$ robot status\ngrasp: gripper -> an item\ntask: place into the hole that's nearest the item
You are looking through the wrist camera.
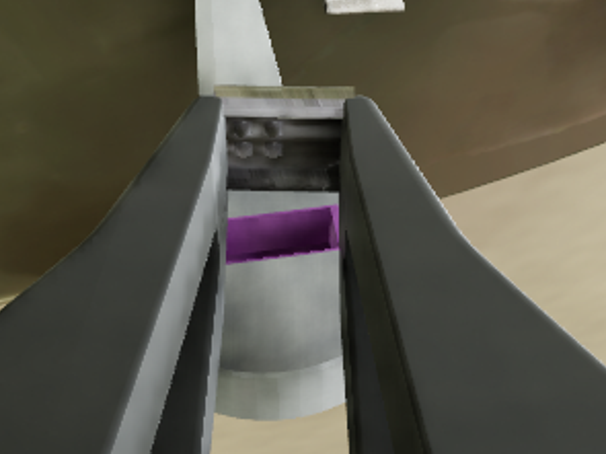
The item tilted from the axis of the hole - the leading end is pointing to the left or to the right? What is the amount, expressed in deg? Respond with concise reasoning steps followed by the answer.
Leading end at [284, 183]
10 mm back along its center line: [283, 119]
If it were straight, that would be at [282, 127]
The difference has a component of 1.8 px to the right
At about 9.21 px/mm, that's 1.8 / 9.21 = 0.2 mm
Its tail end leans asin(0.2 / 10) = 1° that way, so its leading end points to the left
Answer: 1° left
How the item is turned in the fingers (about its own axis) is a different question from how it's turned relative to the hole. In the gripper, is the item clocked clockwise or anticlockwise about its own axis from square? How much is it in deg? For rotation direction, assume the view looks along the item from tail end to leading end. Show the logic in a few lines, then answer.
Across its leading end, its midline runs from [218, 181] to [350, 184]
Square in the fingers, that would run from [218, 182] to [350, 183]
So it's rolled about 1° clockwise
Answer: 1° clockwise
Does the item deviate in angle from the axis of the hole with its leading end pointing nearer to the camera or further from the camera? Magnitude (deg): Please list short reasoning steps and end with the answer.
Leading end at [284, 183]
10 mm back along its center line: [283, 119]
If it were straight, that would be at [282, 127]
The difference has a component of 7.4 px further from the camera
At about 6.81 px/mm, that's 7.4 / 6.81 = 1.1 mm
Its tail end leans asin(1.1 / 10) = 6° that way, so its leading end points nearer to the camera
Answer: 6° nearer
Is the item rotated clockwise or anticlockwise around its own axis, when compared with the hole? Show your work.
Across its leading end, its midline runs from [218, 181] to [350, 184]
Matched to the hole, that would run from [218, 189] to [348, 176]
So it's rolled about 10° clockwise
Answer: Clockwise
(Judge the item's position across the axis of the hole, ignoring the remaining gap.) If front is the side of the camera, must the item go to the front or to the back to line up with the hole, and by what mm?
To the back, 0.9 mm.
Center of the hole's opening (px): [265, 236]
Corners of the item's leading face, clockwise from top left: [219, 169], [349, 172], [350, 196], [216, 193]
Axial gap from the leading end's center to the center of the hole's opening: 11.9 mm
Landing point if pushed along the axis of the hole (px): [285, 241]
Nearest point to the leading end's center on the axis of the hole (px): [261, 178]
